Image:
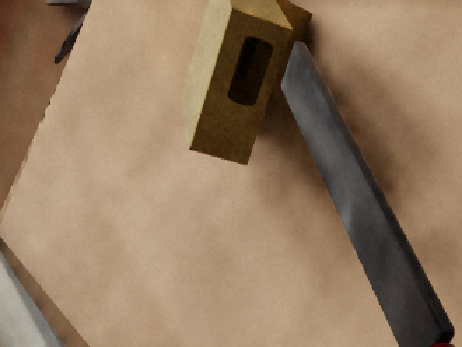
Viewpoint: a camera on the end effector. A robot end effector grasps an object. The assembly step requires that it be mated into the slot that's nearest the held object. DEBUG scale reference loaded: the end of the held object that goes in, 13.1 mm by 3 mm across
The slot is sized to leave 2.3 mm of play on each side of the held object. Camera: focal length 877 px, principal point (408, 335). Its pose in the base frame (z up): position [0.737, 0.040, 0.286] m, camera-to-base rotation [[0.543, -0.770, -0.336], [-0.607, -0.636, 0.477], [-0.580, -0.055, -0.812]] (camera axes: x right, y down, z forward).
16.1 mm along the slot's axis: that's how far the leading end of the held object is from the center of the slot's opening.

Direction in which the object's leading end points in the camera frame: [-0.33, -0.69, 0.65]

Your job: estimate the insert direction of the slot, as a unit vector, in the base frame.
[0.00, 0.88, -0.48]

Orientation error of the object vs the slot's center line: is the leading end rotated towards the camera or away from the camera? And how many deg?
13° towards

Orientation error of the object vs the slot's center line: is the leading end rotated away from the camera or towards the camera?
Towards

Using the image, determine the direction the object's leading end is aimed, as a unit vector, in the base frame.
[0.14, 0.94, -0.30]

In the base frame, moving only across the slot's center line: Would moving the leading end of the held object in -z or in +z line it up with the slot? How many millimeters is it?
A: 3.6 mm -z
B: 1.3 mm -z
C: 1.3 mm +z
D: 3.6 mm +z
D
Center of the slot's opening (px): (250, 72)

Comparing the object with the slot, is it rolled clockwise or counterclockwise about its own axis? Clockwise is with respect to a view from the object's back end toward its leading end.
Counterclockwise

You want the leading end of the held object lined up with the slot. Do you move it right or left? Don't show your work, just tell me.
Left

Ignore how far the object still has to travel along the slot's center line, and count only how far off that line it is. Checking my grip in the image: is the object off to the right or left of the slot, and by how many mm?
Right, 10.4 mm
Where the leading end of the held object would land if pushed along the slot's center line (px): (282, 46)
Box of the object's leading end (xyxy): [278, 38, 305, 89]

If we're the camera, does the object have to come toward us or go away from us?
away from us
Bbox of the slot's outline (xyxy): [227, 36, 272, 105]
